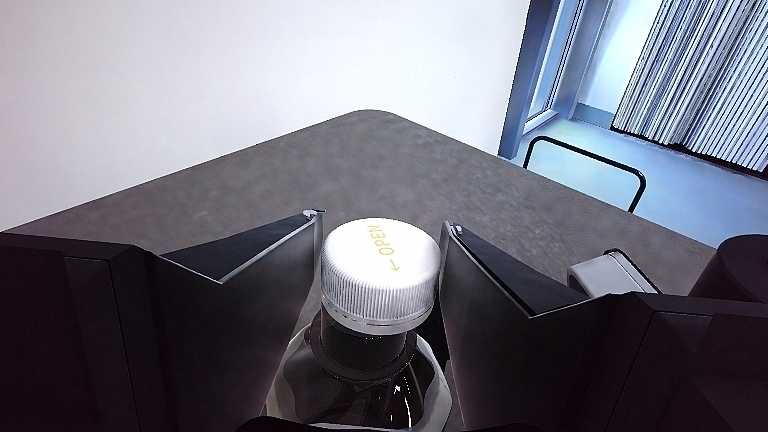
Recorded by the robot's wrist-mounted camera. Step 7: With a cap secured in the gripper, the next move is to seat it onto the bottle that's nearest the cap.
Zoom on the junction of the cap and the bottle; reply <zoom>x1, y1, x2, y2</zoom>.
<zoom>240, 200, 450, 410</zoom>
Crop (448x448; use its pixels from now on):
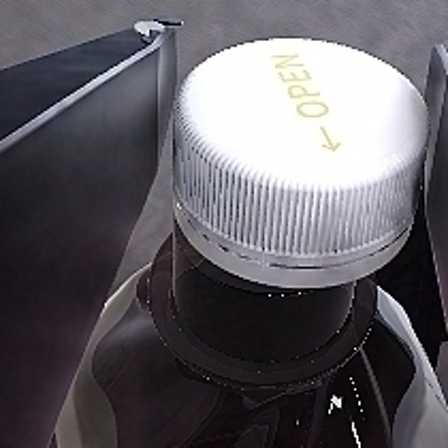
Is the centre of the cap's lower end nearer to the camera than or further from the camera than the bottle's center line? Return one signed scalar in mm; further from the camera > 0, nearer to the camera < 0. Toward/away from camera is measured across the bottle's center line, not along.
0
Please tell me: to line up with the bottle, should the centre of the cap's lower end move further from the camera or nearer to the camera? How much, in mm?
0 mm
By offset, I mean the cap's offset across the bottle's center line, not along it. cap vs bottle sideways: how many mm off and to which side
3 mm, right
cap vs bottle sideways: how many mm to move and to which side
3 mm, left
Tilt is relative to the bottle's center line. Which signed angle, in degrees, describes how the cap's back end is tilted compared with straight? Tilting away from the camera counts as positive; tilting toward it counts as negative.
+6°
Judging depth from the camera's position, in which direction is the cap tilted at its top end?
Away from the camera's position
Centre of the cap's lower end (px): [294, 199]
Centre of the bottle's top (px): [270, 216]
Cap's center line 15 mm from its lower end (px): [303, 101]
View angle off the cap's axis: 49 degrees
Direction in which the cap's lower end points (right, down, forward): [-0.08, 0.86, 0.50]
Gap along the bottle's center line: 4 mm
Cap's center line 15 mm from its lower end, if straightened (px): [304, 109]
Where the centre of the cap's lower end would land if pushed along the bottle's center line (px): [291, 219]
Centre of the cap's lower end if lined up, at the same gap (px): [272, 196]
